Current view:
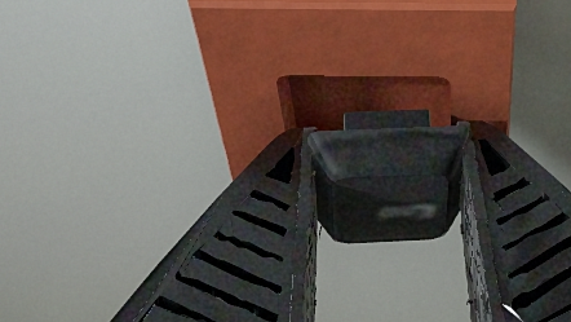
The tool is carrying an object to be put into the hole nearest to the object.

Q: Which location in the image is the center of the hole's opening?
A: (367, 126)
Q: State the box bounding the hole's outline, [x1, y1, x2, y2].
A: [275, 75, 450, 173]
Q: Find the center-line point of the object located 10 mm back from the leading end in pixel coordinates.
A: (390, 208)
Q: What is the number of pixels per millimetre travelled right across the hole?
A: 8.4
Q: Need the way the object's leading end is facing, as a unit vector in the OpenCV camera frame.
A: [-0.09, -0.72, 0.68]
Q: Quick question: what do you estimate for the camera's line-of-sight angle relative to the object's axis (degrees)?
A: 55°
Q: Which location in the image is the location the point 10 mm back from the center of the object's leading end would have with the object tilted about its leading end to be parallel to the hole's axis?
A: (381, 209)
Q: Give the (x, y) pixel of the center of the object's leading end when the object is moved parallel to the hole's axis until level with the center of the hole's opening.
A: (386, 126)
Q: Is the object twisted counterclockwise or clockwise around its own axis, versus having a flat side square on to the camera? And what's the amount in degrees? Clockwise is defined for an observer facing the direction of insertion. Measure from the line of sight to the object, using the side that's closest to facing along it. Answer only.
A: Clockwise, 2°
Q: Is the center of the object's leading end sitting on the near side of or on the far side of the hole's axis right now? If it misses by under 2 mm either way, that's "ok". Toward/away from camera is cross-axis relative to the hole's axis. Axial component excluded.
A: ok
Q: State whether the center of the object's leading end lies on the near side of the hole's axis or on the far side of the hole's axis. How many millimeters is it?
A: 0 mm
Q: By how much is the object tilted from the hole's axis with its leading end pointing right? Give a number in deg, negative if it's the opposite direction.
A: -5
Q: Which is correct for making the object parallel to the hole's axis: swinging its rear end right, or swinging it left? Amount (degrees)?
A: Left, 5°
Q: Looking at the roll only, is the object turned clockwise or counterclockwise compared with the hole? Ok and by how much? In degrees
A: Clockwise, 3°
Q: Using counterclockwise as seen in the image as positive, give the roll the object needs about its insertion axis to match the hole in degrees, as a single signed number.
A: 3
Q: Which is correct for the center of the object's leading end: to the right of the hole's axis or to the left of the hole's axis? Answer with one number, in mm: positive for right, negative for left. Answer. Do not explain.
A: 2
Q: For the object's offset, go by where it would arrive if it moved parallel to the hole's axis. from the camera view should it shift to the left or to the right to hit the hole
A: to the left
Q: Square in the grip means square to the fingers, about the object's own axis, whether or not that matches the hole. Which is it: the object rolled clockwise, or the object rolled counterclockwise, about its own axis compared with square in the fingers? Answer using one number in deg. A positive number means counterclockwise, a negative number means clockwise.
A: -1
